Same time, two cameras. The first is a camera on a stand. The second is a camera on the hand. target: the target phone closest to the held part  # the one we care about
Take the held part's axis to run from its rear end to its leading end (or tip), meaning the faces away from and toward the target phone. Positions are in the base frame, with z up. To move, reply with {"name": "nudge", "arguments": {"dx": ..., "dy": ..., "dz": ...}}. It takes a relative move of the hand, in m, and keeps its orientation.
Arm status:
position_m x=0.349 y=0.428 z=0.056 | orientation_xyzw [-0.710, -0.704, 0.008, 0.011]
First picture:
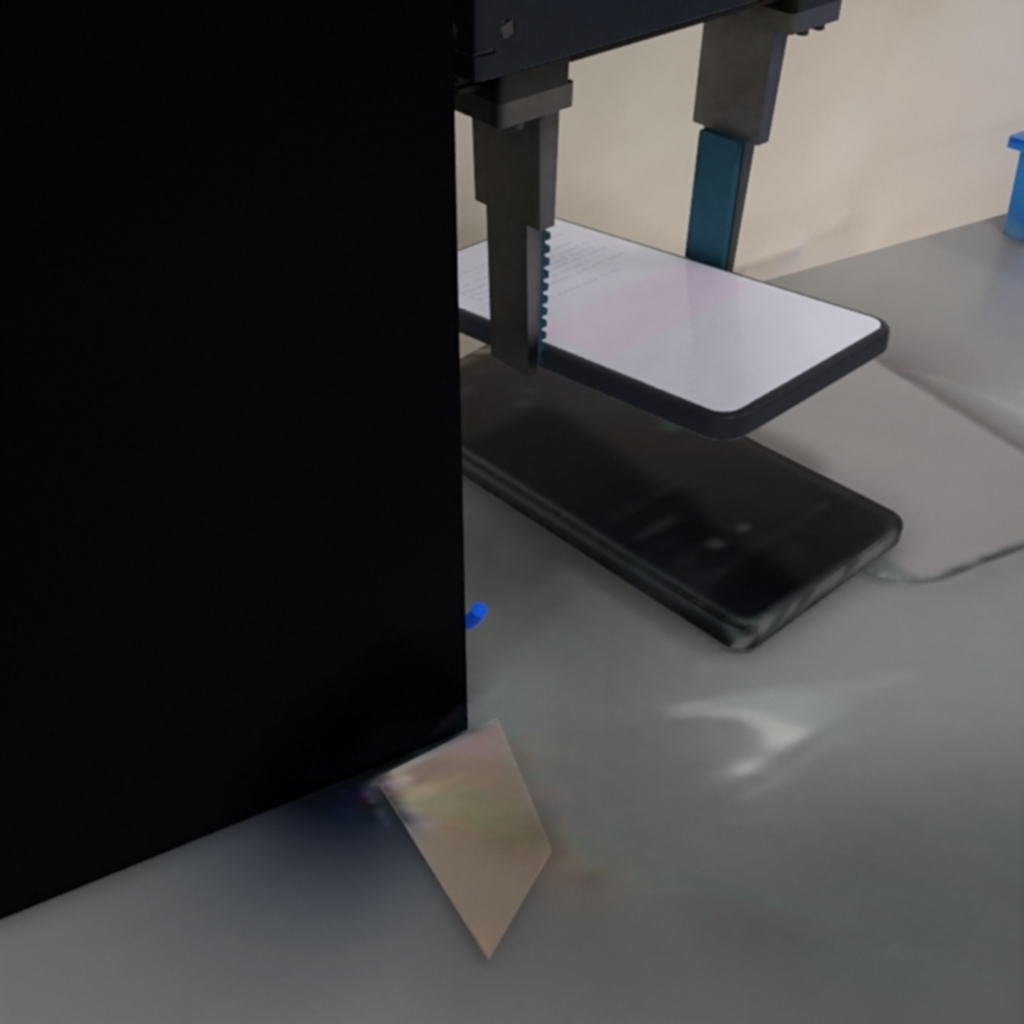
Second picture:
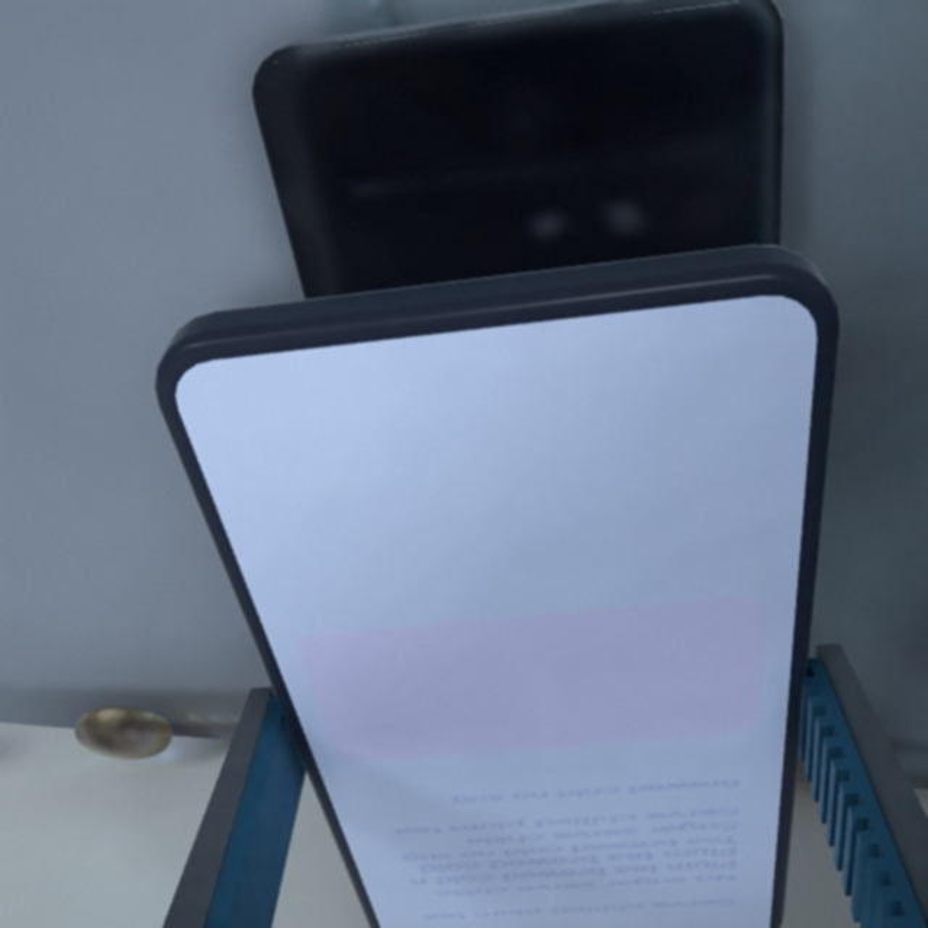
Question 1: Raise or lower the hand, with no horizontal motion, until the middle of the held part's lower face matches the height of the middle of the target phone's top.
{"name": "nudge", "arguments": {"dx": 0.000, "dy": 0.000, "dz": -0.043}}
